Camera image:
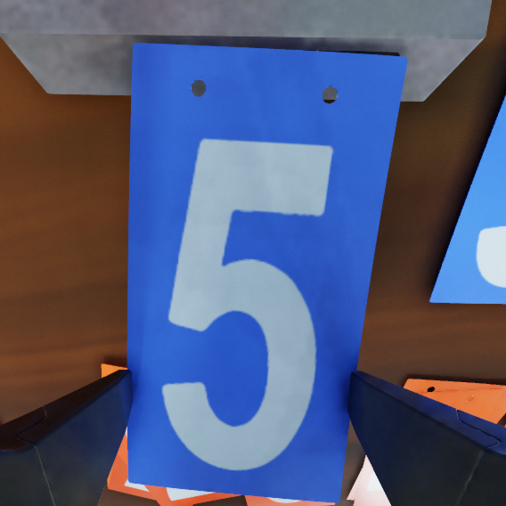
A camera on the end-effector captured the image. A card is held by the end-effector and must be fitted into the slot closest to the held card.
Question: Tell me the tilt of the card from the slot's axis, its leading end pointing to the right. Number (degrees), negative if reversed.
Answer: 1
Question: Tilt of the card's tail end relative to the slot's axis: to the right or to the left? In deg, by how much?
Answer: 1° left
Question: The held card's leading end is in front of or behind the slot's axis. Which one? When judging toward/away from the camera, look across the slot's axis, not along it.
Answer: in front
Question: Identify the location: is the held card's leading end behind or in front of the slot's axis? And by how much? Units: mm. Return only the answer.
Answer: 5.8 mm in front
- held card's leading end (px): (267, 45)
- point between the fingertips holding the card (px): (237, 384)
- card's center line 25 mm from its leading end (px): (260, 143)
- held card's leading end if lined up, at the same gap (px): (265, 61)
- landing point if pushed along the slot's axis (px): (268, 36)
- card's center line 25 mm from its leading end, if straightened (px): (261, 143)
